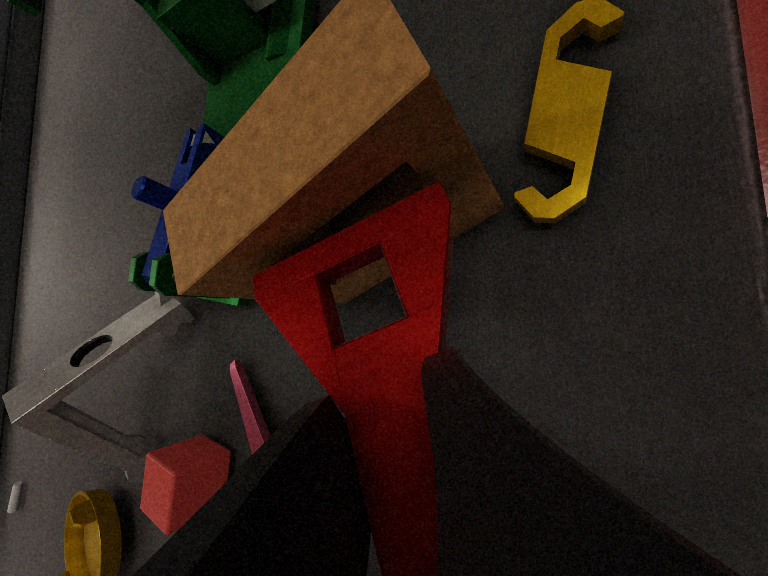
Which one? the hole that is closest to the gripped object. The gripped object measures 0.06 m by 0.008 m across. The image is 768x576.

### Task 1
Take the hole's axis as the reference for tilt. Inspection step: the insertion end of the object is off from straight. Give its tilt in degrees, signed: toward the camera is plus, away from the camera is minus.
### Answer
-8°
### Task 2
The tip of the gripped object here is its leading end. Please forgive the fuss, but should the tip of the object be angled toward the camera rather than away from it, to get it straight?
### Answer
Yes
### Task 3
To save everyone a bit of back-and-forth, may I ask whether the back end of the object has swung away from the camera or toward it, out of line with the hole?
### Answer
Toward
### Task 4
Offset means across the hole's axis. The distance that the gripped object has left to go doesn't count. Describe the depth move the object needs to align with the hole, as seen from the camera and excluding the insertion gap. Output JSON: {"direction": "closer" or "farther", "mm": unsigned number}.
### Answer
{"direction": "farther", "mm": 4.8}
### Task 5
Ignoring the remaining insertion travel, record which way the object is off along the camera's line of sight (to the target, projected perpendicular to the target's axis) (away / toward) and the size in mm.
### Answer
Toward, 4.8 mm
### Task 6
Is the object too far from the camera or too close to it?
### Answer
Too close to the camera, by 4.8 mm.
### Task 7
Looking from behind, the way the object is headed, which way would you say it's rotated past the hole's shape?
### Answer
Clockwise.
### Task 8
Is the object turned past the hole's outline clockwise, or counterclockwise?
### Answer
clockwise
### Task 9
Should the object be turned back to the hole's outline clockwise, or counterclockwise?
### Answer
counterclockwise
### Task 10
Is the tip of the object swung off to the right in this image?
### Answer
Yes.
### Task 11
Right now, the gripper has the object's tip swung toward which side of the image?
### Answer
Right
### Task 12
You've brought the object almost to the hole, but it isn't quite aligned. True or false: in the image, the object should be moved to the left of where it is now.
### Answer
True
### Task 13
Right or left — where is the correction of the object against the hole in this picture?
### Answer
Left
